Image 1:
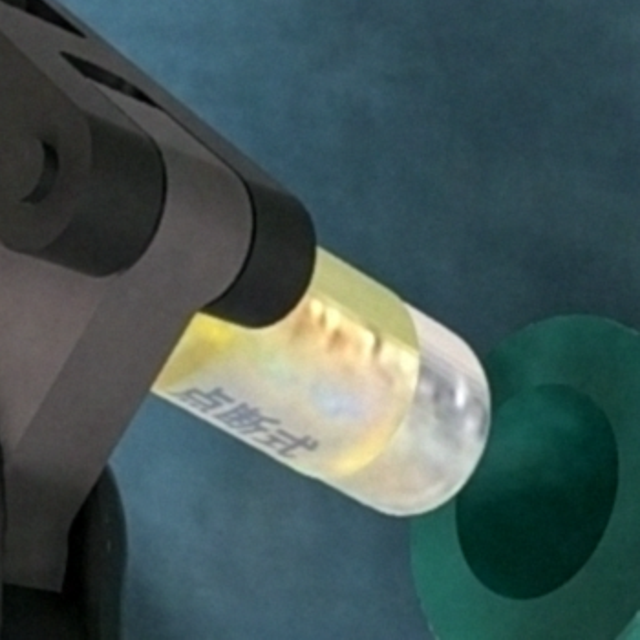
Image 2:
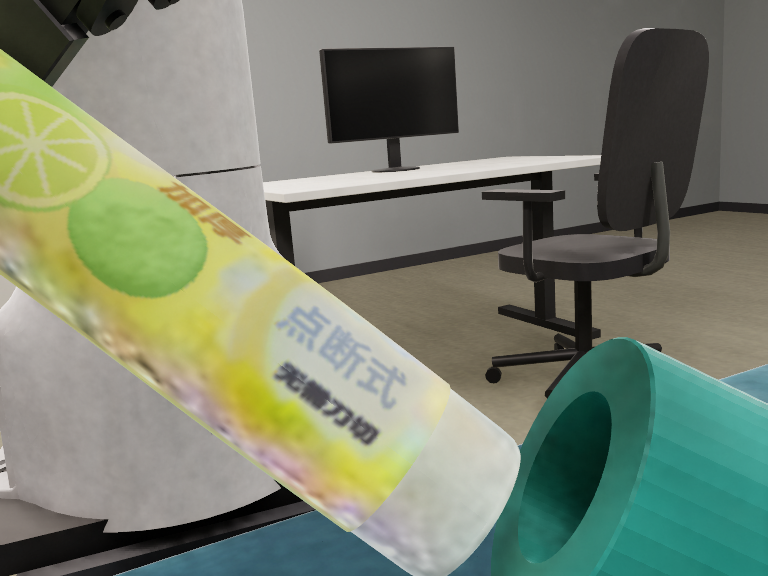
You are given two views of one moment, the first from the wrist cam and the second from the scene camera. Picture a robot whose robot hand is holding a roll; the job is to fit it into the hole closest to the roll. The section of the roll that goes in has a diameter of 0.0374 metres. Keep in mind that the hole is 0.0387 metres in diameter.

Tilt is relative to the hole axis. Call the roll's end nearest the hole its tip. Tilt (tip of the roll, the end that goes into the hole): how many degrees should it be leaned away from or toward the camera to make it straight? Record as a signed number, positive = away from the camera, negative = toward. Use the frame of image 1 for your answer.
-11.5°

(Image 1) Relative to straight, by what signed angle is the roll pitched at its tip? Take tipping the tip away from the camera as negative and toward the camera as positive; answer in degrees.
-11.5°

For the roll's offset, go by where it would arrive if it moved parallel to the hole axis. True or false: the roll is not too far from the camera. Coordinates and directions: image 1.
False

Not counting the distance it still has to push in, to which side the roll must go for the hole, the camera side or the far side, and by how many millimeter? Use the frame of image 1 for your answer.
To the camera side, 15 mm.
